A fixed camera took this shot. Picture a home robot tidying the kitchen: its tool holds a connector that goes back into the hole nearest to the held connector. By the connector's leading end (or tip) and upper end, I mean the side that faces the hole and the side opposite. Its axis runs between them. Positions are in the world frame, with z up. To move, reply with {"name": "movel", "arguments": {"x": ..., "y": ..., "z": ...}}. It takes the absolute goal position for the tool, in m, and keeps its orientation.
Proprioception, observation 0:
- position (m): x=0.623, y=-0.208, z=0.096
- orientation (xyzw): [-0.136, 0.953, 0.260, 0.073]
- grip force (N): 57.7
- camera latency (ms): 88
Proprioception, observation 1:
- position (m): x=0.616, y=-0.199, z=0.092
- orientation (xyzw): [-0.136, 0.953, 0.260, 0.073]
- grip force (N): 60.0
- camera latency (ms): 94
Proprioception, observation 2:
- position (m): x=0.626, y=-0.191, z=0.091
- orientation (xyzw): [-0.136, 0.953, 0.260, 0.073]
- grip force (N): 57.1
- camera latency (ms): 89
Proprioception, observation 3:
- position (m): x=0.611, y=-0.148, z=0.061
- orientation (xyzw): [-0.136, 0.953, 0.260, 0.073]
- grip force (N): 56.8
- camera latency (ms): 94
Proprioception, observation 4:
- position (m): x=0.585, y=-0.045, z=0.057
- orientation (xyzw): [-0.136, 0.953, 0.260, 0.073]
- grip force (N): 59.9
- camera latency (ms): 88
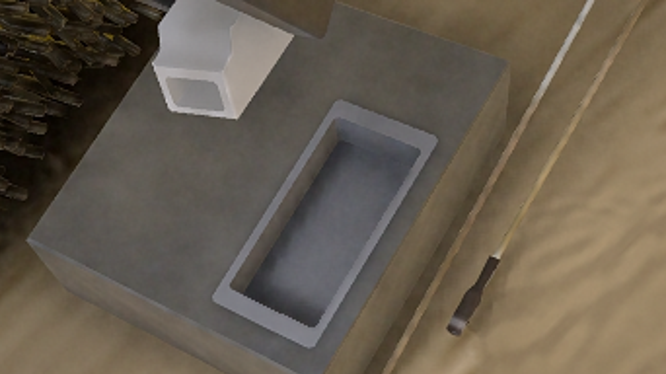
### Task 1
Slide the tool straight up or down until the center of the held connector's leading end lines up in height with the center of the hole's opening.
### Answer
{"name": "movel", "arguments": {"x": 0.585, "y": -0.045, "z": 0.031}}
